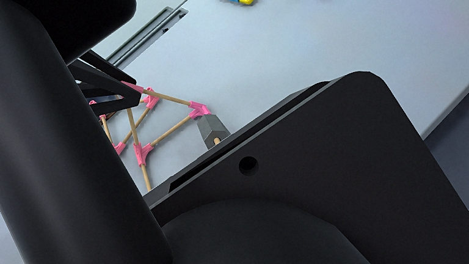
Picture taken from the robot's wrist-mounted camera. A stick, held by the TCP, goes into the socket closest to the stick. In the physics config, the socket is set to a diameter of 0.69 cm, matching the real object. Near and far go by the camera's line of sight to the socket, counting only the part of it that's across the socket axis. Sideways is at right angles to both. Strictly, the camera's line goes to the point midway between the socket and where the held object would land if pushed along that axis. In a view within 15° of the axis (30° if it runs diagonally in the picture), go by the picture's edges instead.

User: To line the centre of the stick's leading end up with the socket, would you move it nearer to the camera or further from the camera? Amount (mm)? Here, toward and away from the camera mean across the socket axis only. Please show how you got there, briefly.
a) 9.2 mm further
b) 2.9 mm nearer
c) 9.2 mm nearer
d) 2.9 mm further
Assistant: Leading end at (216, 139), socket at (217, 141)
Gap along the axis ≈ 2.5 mm
Pushed straight in, it lands at (215, 138)
Its miss has a component of 2.9 px nearer to the camera
Scale that way ≈ 1.01 px/mm
Offset = 2.9 / 1.01 = 2.9 mm
Final answer: d
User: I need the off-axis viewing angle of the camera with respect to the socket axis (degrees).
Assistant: 31
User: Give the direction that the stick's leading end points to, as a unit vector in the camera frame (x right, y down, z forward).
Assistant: [-0.31, -0.49, 0.82]
